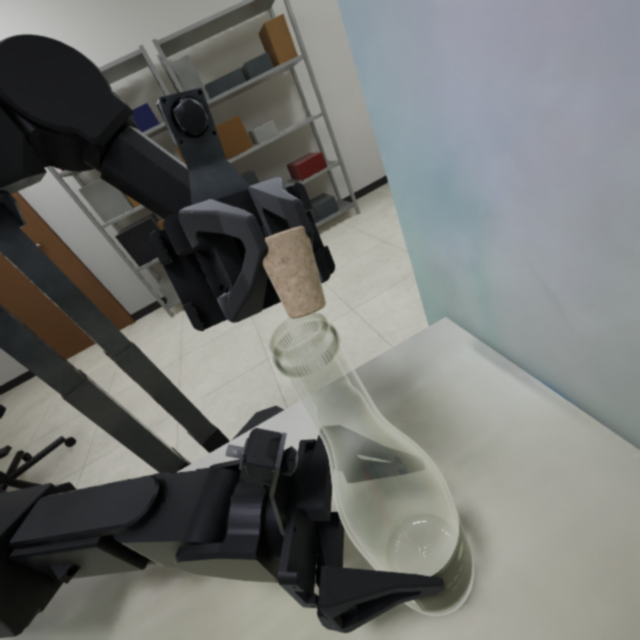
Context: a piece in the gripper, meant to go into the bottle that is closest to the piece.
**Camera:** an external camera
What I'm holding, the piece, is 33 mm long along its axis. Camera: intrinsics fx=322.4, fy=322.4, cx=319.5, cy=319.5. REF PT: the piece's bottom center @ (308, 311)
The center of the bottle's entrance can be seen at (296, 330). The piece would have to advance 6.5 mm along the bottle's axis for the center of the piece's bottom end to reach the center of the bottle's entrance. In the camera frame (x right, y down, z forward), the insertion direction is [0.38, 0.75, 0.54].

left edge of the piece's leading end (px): (289, 318)
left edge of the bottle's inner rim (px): (273, 342)
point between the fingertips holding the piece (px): (281, 225)

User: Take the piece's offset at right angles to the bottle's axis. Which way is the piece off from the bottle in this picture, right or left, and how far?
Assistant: Right, 8.3 mm

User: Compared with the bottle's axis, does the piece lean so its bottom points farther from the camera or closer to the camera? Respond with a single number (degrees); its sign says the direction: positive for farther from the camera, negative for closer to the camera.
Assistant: -20.9

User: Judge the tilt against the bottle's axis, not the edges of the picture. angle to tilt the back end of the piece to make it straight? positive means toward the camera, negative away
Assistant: +20.9°

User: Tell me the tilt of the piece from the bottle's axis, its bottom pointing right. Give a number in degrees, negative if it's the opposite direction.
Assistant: -7.9
